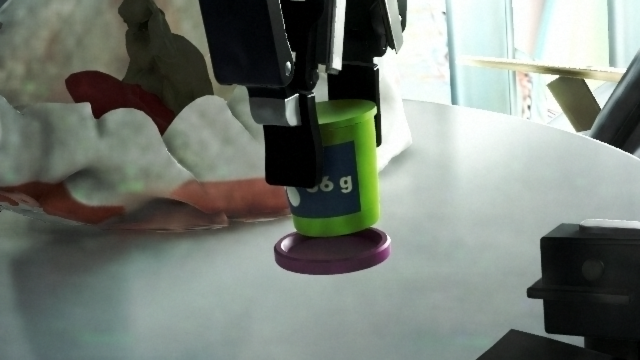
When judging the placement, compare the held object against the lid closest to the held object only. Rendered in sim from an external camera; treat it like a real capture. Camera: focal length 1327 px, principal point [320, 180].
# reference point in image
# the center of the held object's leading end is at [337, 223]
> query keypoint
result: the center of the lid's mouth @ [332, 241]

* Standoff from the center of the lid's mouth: 7.7 mm
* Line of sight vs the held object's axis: 74 deg
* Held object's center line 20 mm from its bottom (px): [330, 176]
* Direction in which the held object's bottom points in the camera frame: [0.14, 0.96, 0.23]
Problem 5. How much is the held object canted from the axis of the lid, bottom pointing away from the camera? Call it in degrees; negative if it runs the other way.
-1
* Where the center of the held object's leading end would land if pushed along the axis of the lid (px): [338, 241]
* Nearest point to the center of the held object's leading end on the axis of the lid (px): [330, 223]
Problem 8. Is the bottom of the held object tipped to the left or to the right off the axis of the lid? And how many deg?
4 deg right
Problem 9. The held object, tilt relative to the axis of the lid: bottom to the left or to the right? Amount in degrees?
4 deg right
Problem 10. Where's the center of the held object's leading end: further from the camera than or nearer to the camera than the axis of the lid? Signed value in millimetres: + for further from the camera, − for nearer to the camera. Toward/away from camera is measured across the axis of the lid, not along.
-0.5
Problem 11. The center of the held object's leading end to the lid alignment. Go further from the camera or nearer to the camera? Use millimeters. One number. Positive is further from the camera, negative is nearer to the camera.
0.5
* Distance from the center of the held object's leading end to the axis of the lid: 2.9 mm
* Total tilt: 4 deg
